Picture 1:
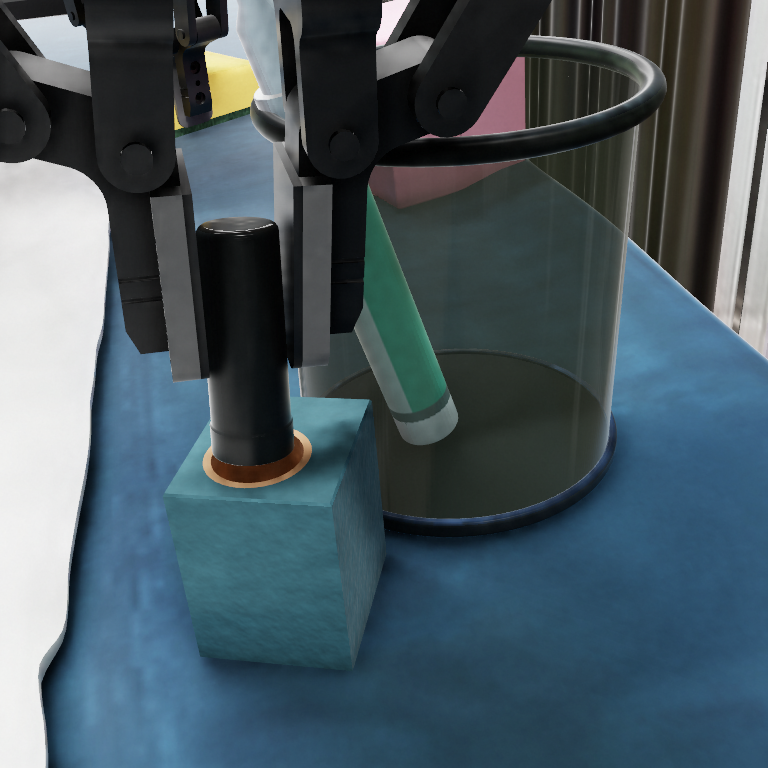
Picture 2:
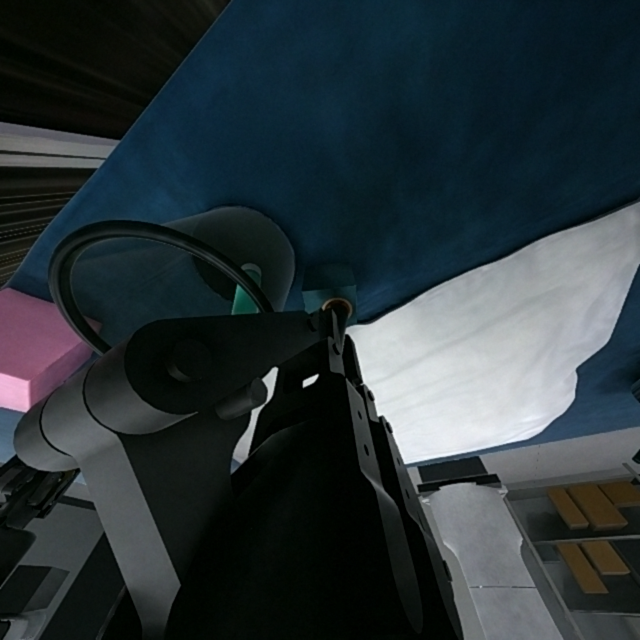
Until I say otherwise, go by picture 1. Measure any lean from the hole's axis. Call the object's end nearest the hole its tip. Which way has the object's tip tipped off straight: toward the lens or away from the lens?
Toward the lens, by 9°.
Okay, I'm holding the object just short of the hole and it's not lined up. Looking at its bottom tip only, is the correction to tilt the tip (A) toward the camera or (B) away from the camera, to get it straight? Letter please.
B
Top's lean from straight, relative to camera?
9° away from the camera.
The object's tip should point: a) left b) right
b
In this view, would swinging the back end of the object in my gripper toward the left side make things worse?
No
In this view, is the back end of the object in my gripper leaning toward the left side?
No
